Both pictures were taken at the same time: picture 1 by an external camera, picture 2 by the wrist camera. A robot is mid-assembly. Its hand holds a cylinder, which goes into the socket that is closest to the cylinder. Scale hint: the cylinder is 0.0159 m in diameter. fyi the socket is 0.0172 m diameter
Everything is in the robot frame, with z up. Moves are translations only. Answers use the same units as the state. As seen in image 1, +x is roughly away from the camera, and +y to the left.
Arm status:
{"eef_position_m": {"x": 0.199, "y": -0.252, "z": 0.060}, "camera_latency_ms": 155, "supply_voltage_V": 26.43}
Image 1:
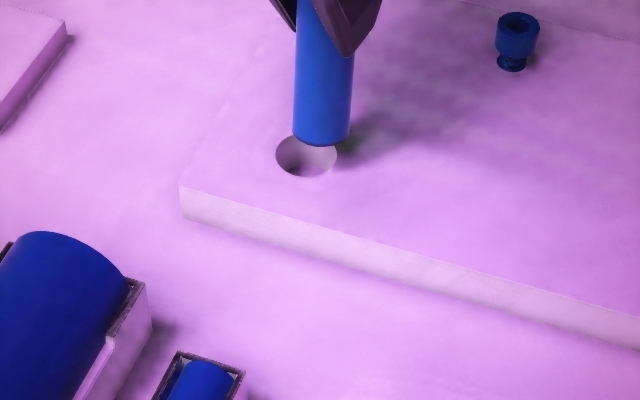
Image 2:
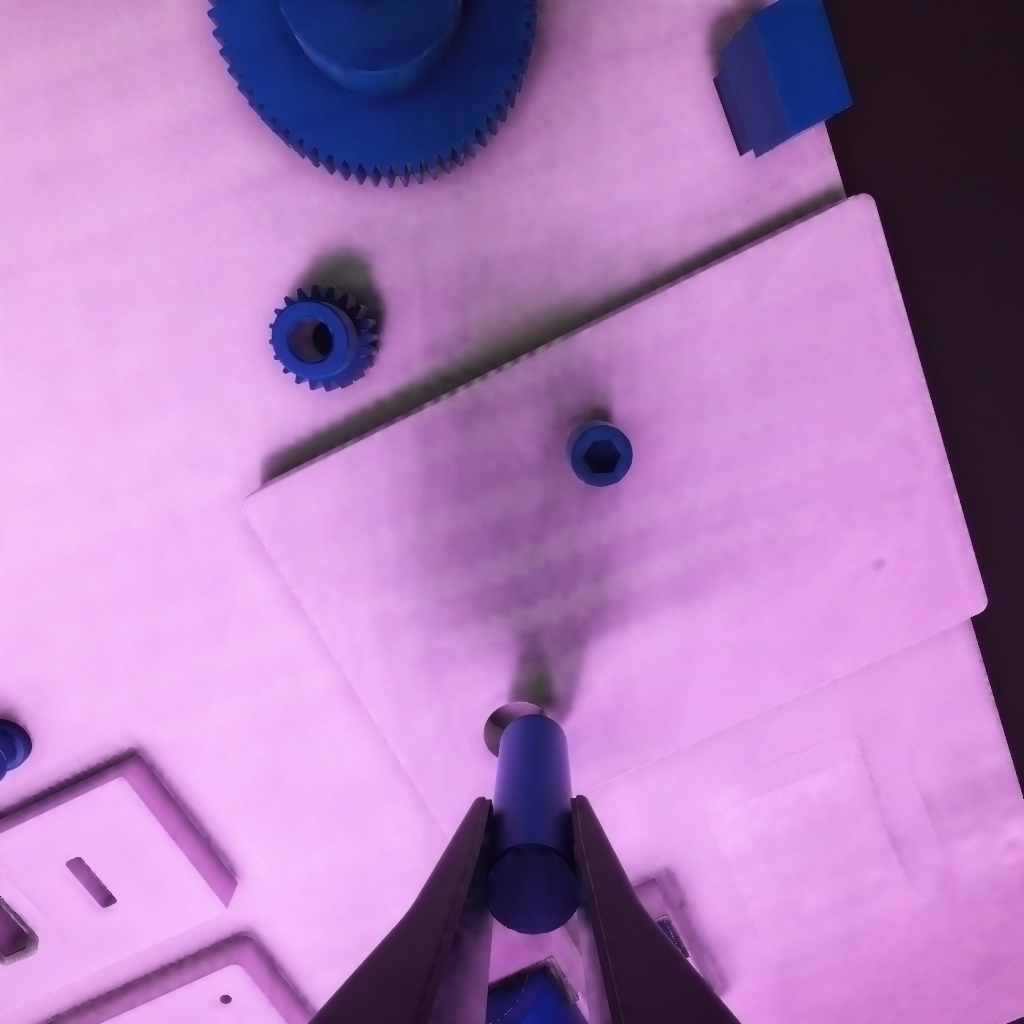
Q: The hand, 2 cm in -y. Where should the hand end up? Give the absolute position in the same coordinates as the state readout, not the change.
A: {"x": 0.199, "y": -0.272, "z": 0.060}

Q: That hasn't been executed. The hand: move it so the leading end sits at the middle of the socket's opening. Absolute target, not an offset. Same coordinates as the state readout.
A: {"x": 0.200, "y": -0.248, "z": 0.051}
